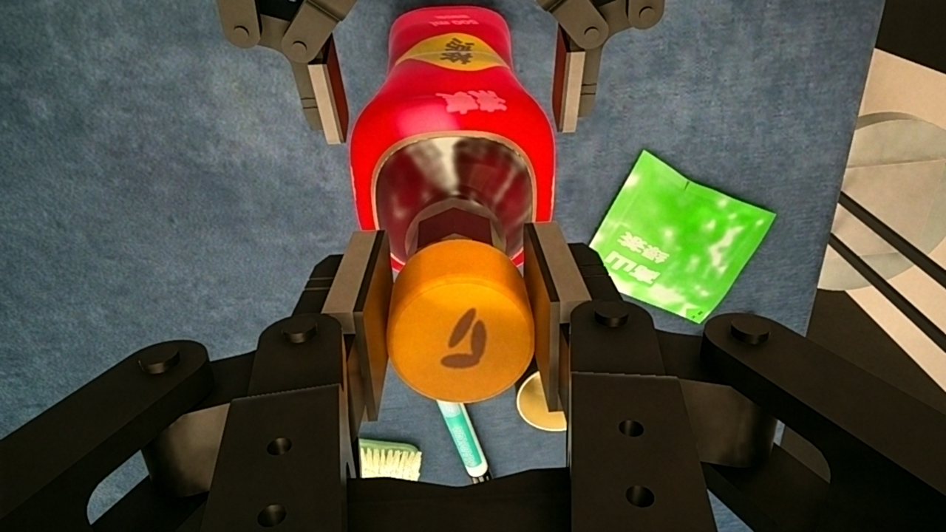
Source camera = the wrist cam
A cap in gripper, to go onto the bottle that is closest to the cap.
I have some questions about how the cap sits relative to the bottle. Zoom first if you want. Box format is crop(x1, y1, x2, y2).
crop(390, 170, 630, 410)
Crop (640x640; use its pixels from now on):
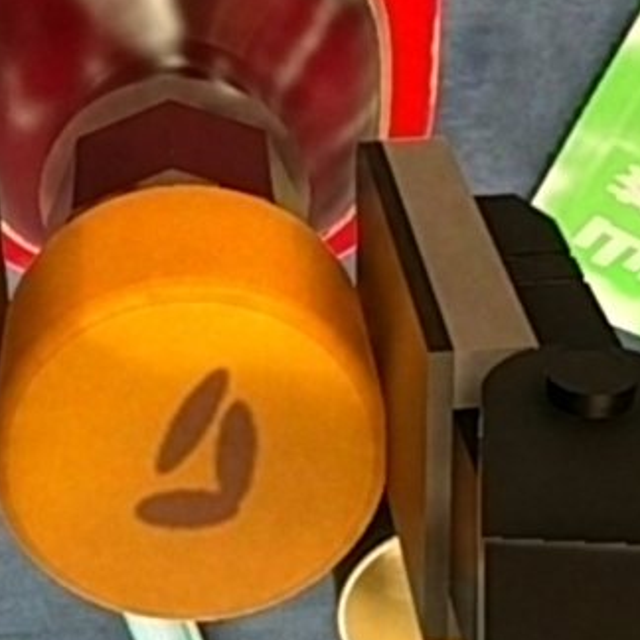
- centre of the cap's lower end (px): (185, 351)
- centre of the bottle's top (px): (177, 291)
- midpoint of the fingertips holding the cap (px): (181, 294)
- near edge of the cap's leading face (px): (180, 183)
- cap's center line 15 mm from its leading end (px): (189, 445)
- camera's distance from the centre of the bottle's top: 15.2 cm
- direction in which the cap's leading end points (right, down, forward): [-0.04, -0.43, 0.90]
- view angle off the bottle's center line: 32°
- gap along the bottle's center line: 12.7 mm
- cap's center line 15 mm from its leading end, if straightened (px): (188, 462)
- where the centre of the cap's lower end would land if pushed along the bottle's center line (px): (182, 271)
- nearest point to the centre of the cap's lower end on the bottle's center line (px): (179, 371)
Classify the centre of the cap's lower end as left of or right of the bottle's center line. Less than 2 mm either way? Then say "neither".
neither
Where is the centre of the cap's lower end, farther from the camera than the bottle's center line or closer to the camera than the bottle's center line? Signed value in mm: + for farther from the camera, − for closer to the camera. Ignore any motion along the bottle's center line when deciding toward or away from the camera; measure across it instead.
-2.1
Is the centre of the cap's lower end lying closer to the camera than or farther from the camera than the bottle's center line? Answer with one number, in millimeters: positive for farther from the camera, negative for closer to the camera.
-2.1
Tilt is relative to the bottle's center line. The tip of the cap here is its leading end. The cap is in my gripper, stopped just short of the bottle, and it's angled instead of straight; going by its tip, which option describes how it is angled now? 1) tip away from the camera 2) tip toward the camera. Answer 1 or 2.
1
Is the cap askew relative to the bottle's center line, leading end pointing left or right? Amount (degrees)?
0°
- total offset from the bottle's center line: 2.1 mm
